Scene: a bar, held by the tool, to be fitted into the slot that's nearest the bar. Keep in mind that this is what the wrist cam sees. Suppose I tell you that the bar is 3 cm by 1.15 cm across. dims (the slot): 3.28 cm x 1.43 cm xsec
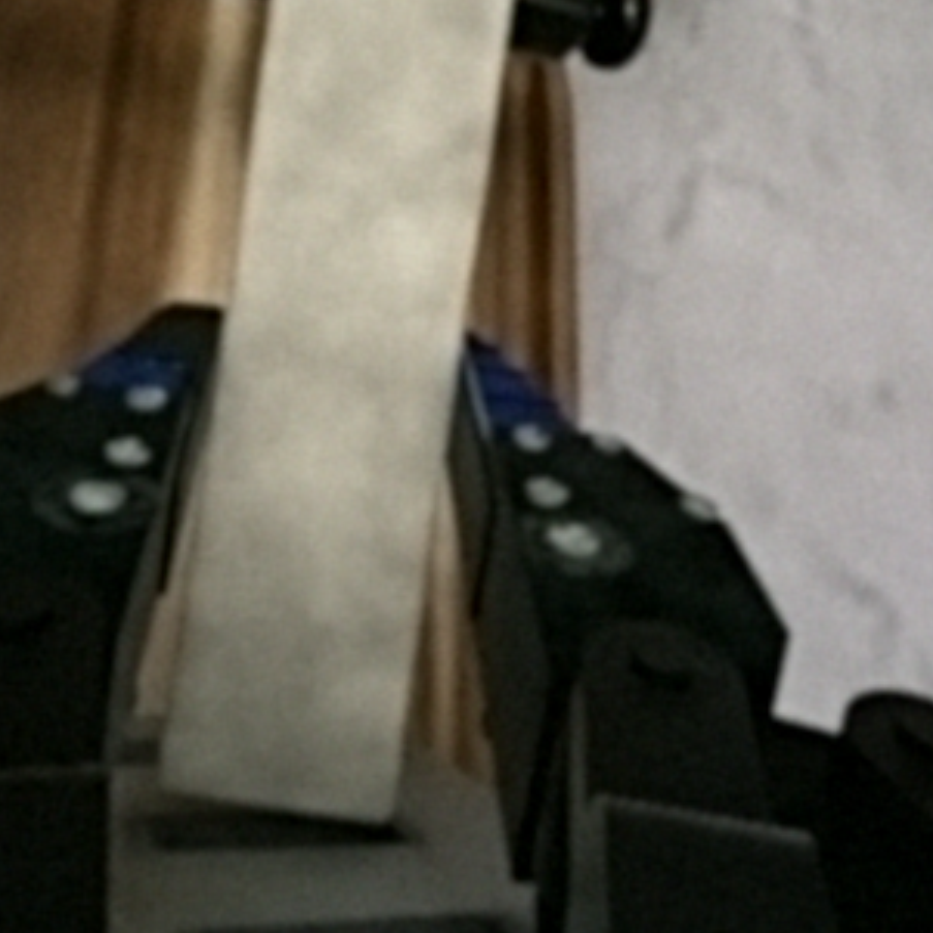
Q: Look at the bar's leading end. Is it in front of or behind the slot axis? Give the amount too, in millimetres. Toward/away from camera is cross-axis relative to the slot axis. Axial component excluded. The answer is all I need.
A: 0.1 mm in front
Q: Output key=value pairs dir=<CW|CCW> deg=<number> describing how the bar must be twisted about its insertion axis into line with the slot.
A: dir=CCW deg=22
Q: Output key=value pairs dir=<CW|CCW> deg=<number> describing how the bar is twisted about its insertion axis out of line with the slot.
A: dir=CW deg=22
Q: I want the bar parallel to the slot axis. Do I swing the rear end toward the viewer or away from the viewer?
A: Away
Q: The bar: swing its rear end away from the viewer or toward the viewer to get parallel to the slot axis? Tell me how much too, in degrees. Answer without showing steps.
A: 14 deg away
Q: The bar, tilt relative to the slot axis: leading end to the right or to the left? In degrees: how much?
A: 1 deg left
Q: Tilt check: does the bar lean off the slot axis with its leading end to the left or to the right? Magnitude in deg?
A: 1 deg left
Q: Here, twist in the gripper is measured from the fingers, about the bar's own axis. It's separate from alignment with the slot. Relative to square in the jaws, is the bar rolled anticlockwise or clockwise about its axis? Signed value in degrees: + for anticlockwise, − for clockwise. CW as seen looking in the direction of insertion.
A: -8
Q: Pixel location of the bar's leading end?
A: (278, 788)
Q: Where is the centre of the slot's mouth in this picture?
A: (275, 829)
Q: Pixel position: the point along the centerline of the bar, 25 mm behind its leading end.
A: (306, 598)
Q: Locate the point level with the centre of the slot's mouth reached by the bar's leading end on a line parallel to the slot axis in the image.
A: (273, 829)
